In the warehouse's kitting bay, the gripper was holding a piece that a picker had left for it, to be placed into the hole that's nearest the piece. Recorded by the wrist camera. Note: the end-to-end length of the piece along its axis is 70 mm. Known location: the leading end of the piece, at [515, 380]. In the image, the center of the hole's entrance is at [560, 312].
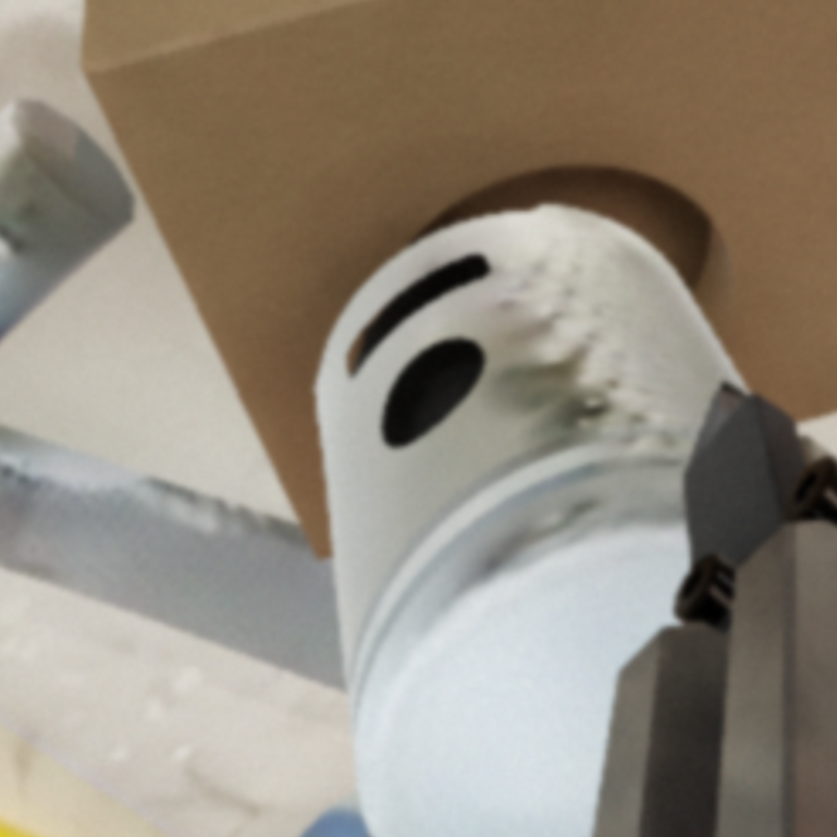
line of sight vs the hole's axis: 44 deg
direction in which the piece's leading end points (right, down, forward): [-0.21, -0.44, 0.87]
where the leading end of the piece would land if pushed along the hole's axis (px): [490, 278]
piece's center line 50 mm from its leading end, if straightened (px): [589, 682]

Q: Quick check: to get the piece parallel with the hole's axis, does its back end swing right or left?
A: left

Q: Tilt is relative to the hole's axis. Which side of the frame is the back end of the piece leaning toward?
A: Right

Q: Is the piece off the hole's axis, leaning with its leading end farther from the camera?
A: yes

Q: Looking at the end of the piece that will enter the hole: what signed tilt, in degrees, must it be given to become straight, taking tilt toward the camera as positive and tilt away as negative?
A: 11°

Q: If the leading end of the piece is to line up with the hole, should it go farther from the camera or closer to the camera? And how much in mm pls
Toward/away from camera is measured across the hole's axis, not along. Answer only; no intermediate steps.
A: farther, 10.9 mm
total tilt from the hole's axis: 12 deg
